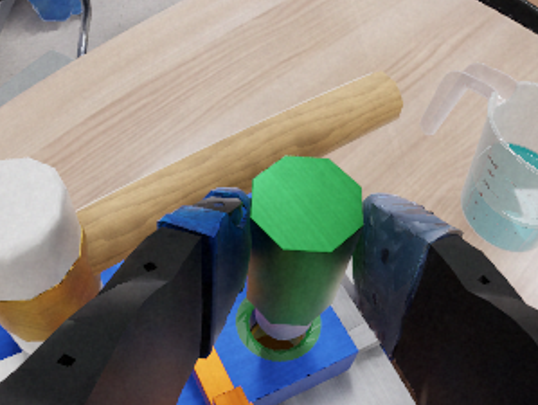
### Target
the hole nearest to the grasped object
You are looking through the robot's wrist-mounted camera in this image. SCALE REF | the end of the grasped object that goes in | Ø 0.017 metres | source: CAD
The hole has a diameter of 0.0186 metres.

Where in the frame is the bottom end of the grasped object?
(283, 317)
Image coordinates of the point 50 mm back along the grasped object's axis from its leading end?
(300, 234)
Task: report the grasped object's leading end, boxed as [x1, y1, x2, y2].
[258, 294, 308, 341]
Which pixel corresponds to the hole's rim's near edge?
(273, 350)
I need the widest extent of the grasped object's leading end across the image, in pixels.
51 px
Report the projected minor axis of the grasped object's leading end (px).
47 px
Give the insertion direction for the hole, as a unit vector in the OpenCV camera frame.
[0.00, 0.51, 0.86]
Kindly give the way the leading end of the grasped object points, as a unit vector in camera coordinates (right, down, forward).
[0.01, 0.43, 0.90]
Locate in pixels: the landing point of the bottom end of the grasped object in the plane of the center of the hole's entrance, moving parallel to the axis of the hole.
(280, 331)
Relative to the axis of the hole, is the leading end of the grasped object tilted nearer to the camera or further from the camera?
further
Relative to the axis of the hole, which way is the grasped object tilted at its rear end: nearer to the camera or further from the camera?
nearer
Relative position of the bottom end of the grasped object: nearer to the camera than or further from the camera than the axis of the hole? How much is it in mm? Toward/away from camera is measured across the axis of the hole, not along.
nearer, 3.1 mm
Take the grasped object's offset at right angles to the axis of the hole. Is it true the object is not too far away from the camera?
Yes
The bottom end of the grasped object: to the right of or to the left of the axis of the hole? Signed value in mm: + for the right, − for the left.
1.1
